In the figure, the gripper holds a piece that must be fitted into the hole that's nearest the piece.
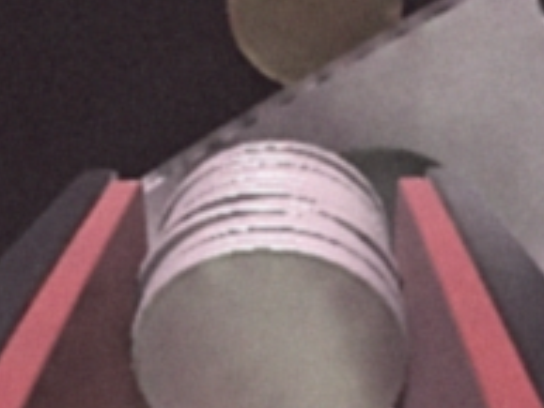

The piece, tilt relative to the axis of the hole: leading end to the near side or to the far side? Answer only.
near side
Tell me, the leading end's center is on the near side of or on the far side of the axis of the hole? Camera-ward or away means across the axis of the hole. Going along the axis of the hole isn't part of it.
near side
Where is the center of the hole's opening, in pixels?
(379, 256)
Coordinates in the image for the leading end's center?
(273, 244)
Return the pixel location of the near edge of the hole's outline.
(363, 145)
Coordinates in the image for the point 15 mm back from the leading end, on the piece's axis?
(269, 324)
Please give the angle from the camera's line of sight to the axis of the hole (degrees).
19
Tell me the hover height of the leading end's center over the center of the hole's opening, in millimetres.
7.2
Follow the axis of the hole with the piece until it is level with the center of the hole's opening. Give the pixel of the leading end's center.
(275, 226)
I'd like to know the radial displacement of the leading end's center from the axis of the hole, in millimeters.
13.3
